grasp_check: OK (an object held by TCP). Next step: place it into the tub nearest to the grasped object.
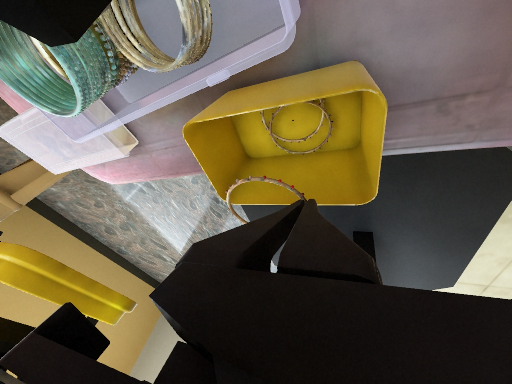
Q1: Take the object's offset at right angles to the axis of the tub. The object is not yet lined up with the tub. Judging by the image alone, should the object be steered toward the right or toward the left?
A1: Toward the left
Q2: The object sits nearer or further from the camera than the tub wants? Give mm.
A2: Further, 11.5 mm.
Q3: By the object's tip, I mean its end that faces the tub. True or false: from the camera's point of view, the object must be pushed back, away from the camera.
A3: False
